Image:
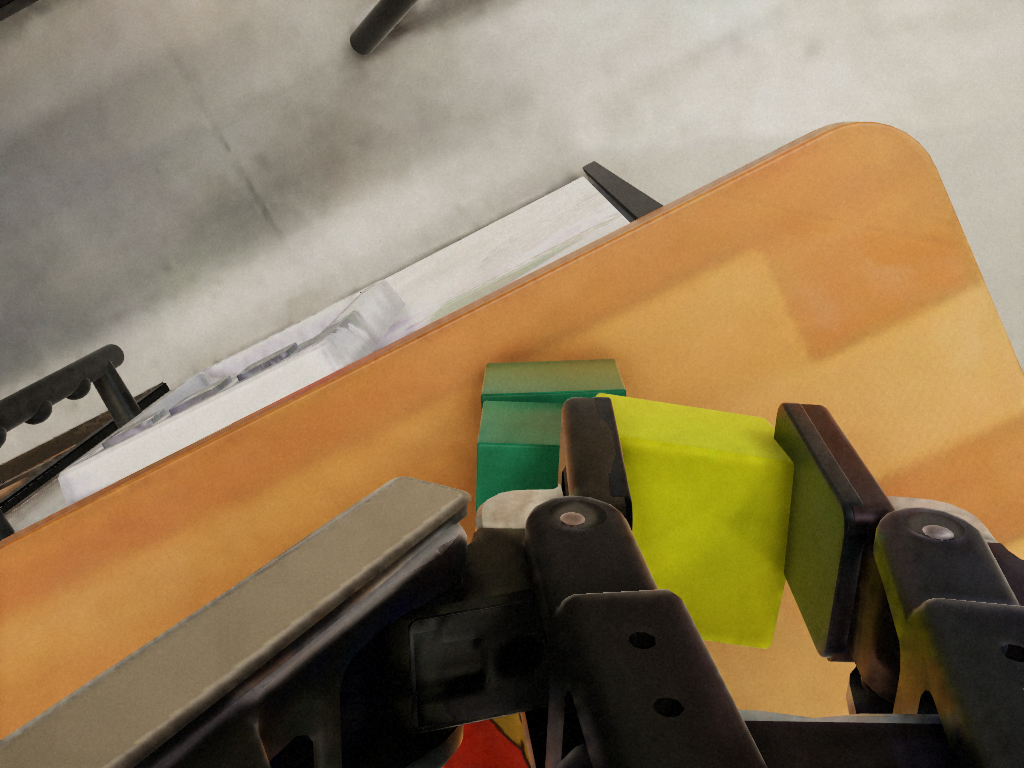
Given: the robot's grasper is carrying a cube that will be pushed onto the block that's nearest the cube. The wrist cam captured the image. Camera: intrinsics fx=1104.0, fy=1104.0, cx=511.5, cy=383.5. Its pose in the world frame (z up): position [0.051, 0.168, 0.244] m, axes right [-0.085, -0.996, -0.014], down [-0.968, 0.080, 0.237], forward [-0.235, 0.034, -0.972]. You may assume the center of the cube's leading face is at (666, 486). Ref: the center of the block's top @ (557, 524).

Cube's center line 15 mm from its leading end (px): (679, 517)
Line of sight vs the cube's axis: 20°
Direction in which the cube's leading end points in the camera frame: [0.00, -0.23, 0.97]
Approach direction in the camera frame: [0.01, -0.24, 0.97]
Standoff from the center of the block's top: 8.0 mm
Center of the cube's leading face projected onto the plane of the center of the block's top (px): (660, 471)

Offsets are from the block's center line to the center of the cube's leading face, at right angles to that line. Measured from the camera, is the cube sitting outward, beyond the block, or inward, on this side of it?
Inward

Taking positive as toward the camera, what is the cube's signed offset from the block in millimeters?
+5.8 mm

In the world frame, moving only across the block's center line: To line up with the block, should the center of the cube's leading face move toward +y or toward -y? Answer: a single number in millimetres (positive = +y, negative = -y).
18.8

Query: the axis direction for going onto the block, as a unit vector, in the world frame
[0.00, 0.00, -1.00]

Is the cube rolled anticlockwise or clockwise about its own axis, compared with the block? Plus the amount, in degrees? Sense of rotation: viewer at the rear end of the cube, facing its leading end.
Clockwise, 7°

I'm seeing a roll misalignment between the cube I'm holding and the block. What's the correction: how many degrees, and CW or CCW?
7° CCW

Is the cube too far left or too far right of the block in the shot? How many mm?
Right, 19.7 mm

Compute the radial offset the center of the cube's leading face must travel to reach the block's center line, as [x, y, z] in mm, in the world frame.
[-8.3, 18.8, 0.0]
